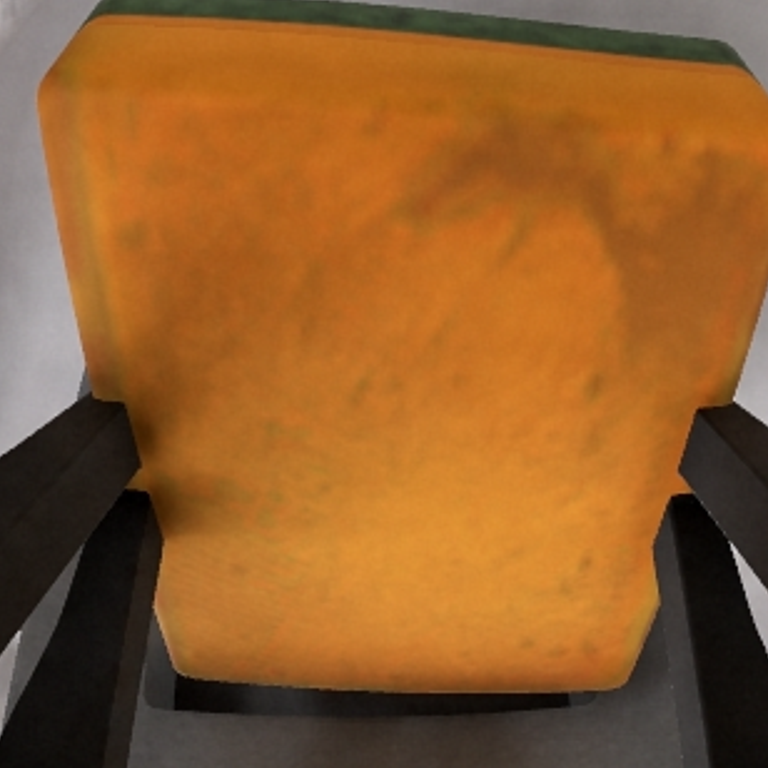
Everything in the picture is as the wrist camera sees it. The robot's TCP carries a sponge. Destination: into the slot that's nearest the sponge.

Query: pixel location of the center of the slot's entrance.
[368, 648]
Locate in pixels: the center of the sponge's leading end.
[401, 640]
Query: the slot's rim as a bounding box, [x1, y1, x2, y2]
[138, 575, 600, 708]
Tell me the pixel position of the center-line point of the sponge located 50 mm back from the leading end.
[414, 443]
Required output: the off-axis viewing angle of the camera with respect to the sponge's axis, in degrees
29.8 deg
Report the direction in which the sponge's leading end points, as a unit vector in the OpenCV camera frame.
[-0.03, 0.86, 0.51]
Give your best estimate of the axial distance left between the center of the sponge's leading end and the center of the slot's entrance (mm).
5.0 mm
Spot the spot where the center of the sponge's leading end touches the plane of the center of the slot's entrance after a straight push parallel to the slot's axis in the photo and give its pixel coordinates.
[401, 651]
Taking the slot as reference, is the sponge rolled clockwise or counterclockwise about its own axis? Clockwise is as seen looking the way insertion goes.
clockwise
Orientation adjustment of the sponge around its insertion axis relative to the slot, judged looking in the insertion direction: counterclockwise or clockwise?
counterclockwise
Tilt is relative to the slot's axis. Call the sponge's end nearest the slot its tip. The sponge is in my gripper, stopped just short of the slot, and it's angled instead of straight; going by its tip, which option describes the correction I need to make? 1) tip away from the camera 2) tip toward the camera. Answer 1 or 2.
1
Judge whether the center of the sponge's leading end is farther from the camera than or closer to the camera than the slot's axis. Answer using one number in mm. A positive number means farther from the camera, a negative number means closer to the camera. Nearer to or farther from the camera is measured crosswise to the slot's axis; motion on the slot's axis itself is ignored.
-0.6
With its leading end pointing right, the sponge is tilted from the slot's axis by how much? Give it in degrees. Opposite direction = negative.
-1.3
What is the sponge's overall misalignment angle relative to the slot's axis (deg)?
6.3 deg
